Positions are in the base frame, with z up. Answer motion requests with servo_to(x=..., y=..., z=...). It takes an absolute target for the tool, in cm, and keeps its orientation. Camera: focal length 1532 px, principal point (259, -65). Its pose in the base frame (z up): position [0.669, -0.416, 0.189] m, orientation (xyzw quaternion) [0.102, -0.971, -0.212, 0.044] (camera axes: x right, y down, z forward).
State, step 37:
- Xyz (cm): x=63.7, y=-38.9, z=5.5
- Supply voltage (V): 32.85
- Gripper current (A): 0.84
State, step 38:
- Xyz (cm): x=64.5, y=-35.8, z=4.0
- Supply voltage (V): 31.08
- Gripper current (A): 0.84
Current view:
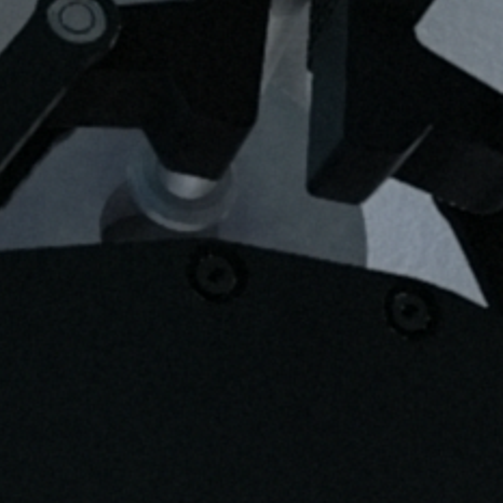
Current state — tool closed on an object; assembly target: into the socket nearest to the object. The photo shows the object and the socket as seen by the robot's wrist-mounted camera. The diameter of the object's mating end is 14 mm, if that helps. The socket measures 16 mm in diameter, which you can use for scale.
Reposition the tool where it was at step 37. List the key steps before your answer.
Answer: Now at x=64.5, y=-35.8, z=4.0
Move by x=-0.8, y=-3.1, z=1.5
x: 64.5 - 0.8 = 63.7
y: -35.8 - 3.1 = -38.9
z: 4.0 + 1.5 = 5.5
Answer: servo_to(x=63.7, y=-38.9, z=5.5)

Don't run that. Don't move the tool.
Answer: servo_to(x=64.5, y=-35.8, z=4.0)

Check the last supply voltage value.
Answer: 31.08 V

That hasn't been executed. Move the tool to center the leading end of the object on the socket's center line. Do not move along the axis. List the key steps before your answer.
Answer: Now at x=64.5, y=-35.8, z=4.0
Move by x=0.1, y=0.0, z=0.1
x: 64.5 + 0.1 = 64.6
y: -35.8 + 0.0 = -35.8
z: 4.0 + 0.1 = 4.1
Answer: servo_to(x=64.6, y=-35.8, z=4.1)
